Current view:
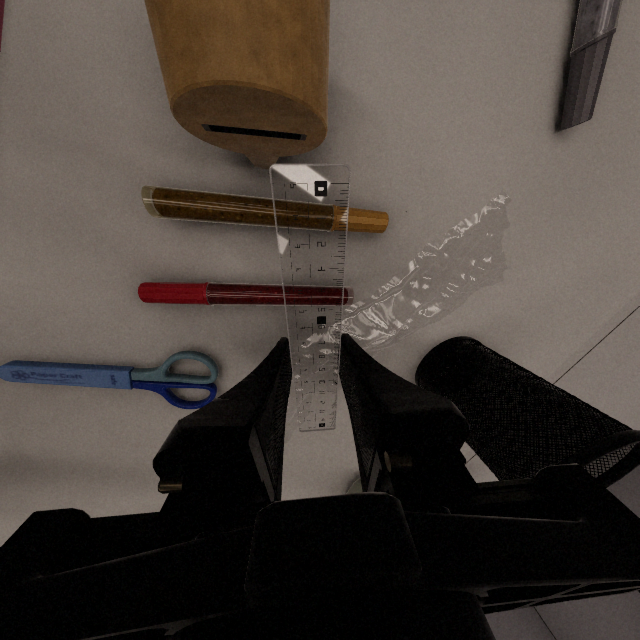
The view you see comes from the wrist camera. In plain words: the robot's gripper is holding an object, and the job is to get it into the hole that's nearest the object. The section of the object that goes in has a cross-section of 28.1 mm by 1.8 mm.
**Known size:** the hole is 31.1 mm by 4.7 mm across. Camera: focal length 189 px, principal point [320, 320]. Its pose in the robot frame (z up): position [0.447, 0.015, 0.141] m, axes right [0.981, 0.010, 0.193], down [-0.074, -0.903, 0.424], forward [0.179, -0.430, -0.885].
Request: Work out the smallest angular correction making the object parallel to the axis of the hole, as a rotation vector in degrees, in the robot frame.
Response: [-5, 0, -2]

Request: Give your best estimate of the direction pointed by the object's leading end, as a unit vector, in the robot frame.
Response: [-0.03, 1.00, 0.09]

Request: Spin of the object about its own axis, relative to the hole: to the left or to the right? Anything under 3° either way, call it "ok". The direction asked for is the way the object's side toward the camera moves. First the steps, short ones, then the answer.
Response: Across its leading end, its midline runs from [269, 163] to [350, 164]
Matched to the hole, that would run from [269, 162] to [348, 165]
So it's rolled about 7° to the left
Answer: Left

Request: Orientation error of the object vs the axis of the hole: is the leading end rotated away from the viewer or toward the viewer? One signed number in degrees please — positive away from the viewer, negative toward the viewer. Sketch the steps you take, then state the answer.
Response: Leading end at [310, 163]
50 mm back along its center line: [313, 298]
If it were straight, that would be at [311, 302]
The difference has a component of 3.3 px away from the viewer
At about 0.76 px/mm, that's 3.3 / 0.76 = 4.3 mm
Its tail end leans asin(4.3 / 50) = 5° that way, so its leading end points toward the viewer
Answer: -5

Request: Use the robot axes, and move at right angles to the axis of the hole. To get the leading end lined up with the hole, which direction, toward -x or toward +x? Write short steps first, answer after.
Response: Move to the right ≈ -17.7 mm, along [1.00, 0.00, 0.04]
Move away from the viewer ≈ 11.2 mm, along [0.04, 0.00, -1.00]
x: -17.7 × 1.0 + 11.2 × 0.04 = -17.3 mm
Answer: -x

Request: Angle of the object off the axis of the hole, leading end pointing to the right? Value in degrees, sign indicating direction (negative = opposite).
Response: -2

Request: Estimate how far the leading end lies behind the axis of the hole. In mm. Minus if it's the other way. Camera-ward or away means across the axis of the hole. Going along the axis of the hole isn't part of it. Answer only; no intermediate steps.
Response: -11.2

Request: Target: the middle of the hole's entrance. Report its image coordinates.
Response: [257, 132]

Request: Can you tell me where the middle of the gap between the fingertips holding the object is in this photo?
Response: [314, 347]

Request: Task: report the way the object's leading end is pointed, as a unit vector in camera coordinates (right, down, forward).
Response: [-0.01, -0.86, -0.51]

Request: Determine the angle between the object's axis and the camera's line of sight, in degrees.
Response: 81°

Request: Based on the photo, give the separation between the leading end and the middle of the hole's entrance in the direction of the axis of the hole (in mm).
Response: 10.7 mm

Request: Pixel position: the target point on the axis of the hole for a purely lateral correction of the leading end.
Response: [260, 170]

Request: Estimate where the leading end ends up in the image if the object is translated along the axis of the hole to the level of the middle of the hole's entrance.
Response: [309, 121]
